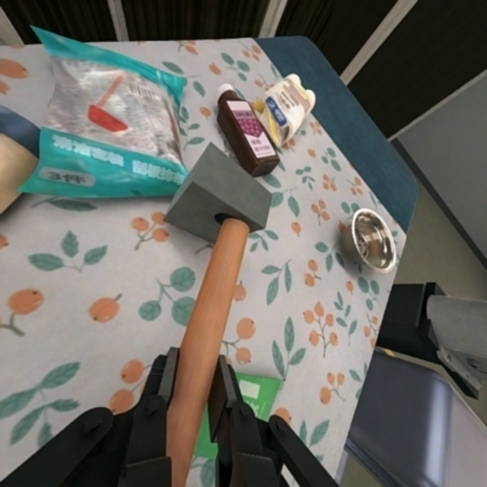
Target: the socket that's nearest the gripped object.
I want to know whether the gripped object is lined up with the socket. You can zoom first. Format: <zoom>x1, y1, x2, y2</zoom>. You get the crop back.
<zoom>150, 190, 310, 350</zoom>
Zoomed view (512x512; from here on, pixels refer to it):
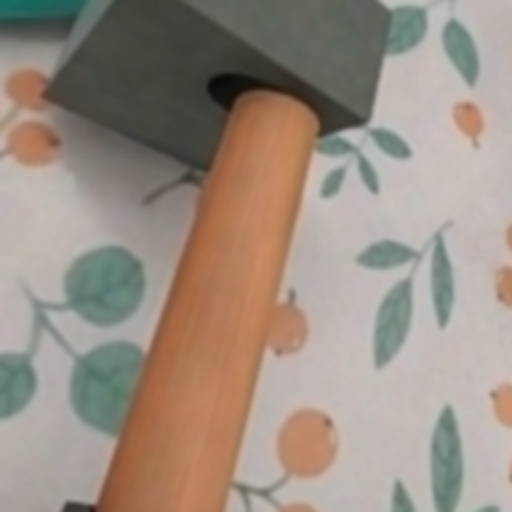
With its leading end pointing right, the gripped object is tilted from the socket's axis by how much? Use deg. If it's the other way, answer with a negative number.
1
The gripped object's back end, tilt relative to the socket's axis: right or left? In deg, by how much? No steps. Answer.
left, 1°
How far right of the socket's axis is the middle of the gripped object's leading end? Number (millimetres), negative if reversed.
8.5
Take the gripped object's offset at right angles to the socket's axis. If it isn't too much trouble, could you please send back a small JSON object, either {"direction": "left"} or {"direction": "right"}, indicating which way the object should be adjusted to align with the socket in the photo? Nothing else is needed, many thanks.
{"direction": "left"}
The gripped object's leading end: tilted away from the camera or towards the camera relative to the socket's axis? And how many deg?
away, 2°
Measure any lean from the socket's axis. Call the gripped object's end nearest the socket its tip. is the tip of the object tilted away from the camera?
yes
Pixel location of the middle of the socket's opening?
(252, 100)
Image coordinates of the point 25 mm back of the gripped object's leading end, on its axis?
(255, 189)
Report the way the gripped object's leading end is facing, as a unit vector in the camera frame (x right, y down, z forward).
[0.23, -0.89, 0.39]
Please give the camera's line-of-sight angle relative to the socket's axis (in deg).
63°
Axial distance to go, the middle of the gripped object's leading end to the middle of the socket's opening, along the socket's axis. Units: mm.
1.9 mm
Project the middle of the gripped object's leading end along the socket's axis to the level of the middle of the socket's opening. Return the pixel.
(279, 108)
